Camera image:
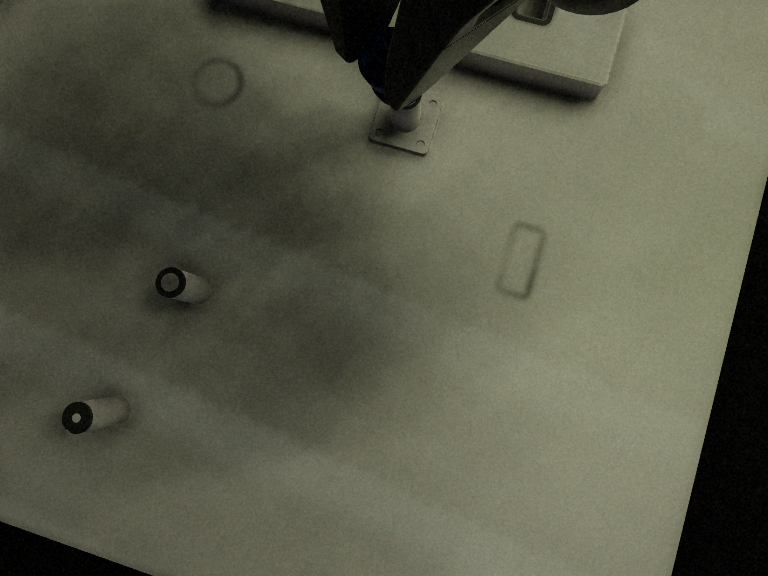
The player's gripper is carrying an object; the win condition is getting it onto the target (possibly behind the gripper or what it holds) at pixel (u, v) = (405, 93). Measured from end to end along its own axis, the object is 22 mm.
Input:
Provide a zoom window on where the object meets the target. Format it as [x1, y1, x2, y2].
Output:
[340, 0, 510, 170]
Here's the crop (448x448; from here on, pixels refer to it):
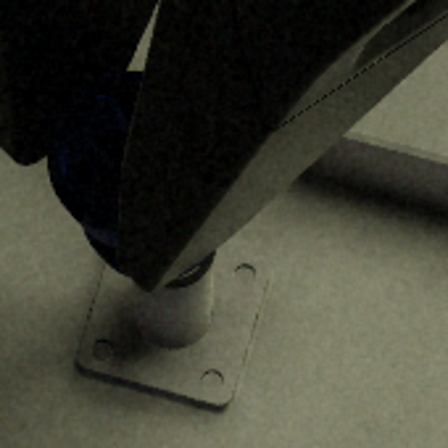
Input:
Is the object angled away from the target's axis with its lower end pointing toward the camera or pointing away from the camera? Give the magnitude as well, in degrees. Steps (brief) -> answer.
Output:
Lower end at (159, 205)
20 mm back along its center line: (104, 126)
If it were straight, that would be at (156, 81)
The difference has a component of 37.9 px toward the camera
At about 11.66 px/mm, that's 37.9 / 11.66 = 3.3 mm
Its upper end leans asin(3.3 / 20) = 9° that way, so its lower end points away from the camera
So: away, 9°
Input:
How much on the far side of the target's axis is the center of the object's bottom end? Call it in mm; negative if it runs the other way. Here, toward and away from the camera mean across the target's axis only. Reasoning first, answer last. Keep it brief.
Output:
Lower end at (159, 205), target at (172, 245)
Gap along the axis ≈ 5.2 mm
Pushed straight on, it lands at (160, 232)
Its miss has a component of 13.4 px away from the camera
Scale that way ≈ 9.72 px/mm
Offset = 13.4 / 9.72 = 1.4 mm
So: 1.4
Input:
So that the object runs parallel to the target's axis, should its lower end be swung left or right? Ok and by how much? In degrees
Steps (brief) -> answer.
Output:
Lower end at (159, 205)
20 mm back along its center line: (104, 126)
If it were straight, that would be at (156, 81)
The difference has a component of 52.4 px left
At about 12.42 px/mm, that's 52.4 / 12.42 = 4.2 mm
Its upper end leans asin(4.2 / 20) = 12° that way, so its lower end points right
So: left, 12°
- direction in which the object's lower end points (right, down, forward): [0.25, -0.05, 0.97]
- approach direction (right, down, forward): [0.05, 0.12, 0.99]
